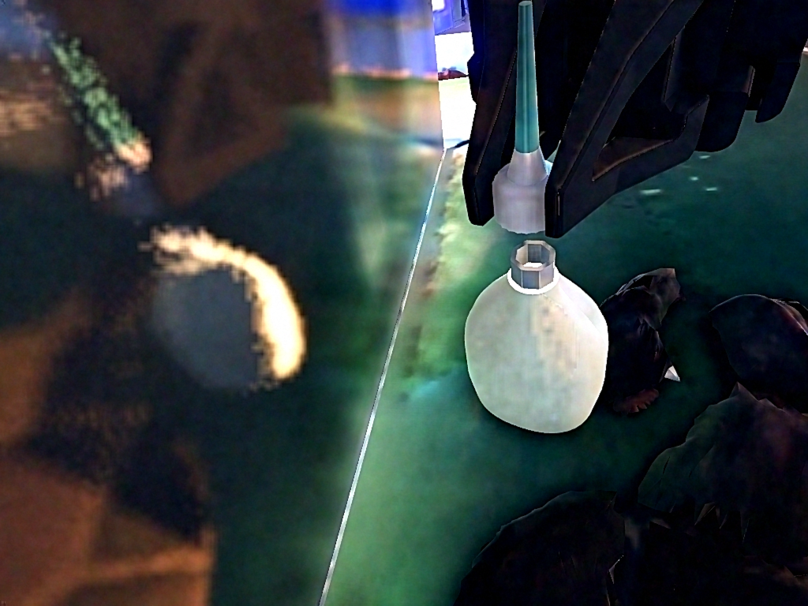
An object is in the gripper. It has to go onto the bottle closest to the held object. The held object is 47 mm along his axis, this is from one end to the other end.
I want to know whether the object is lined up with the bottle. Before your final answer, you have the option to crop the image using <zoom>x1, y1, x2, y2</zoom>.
<zoom>380, 20, 680, 320</zoom>
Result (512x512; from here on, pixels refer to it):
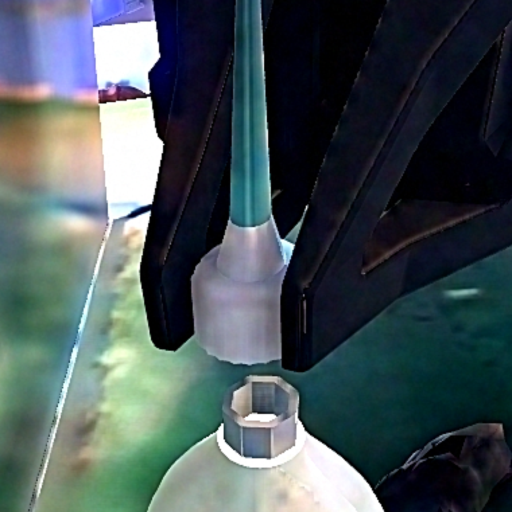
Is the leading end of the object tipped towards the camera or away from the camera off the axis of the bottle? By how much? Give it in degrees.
0 degrees
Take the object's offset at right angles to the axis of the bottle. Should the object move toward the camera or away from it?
away
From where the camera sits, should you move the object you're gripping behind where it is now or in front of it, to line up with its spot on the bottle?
Behind
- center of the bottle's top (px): [260, 400]
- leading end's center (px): [251, 327]
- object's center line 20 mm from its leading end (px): [250, 205]
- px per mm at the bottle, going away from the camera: 4.4
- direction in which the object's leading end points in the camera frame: [0.20, 0.63, 0.75]
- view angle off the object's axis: 50 degrees
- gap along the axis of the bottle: 0.0174 m
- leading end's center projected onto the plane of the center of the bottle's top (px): [253, 411]
